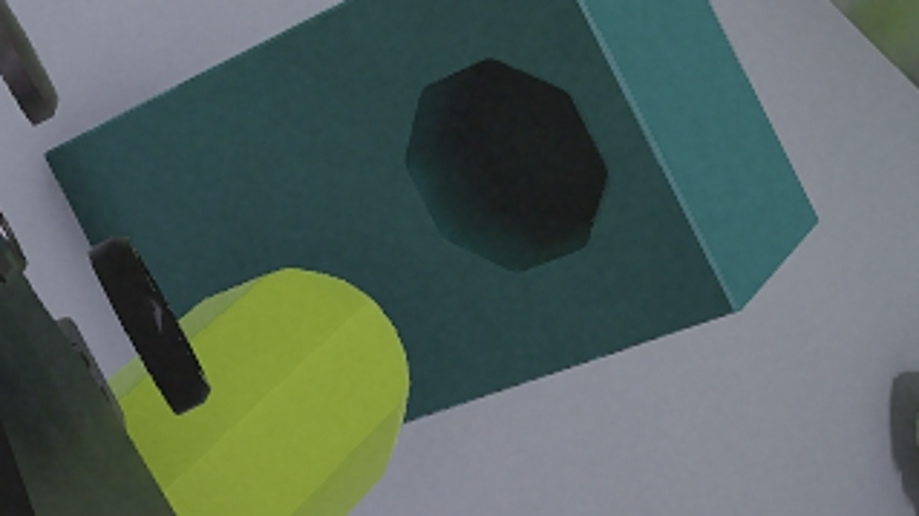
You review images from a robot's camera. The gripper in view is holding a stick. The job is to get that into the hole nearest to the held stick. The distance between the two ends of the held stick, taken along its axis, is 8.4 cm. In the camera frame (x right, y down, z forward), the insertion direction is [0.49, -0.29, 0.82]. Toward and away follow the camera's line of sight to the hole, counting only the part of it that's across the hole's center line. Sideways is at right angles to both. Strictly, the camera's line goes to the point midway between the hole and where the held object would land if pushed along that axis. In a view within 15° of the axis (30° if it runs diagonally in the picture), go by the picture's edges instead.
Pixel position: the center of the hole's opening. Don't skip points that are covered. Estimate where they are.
(503, 167)
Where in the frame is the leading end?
(334, 347)
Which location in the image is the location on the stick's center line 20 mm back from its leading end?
(200, 474)
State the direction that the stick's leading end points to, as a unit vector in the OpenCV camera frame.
[0.49, -0.36, 0.79]
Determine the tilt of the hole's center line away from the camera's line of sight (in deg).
33°
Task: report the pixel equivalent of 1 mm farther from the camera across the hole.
9.0
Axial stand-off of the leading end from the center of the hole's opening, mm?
28.1 mm
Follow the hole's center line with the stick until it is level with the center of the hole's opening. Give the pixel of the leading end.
(485, 226)
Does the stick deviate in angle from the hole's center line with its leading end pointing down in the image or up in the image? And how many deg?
Up, 3°
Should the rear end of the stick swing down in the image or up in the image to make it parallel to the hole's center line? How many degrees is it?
Up, 3°
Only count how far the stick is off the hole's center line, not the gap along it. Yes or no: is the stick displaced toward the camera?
No
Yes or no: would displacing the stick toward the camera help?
Yes
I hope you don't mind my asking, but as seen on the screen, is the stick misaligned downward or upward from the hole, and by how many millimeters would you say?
Downward, 3.4 mm
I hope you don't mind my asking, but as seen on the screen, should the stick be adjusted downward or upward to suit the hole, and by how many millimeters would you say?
Upward, 3.4 mm
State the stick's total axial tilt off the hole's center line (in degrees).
4°
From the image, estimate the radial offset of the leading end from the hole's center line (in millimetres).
6.6 mm
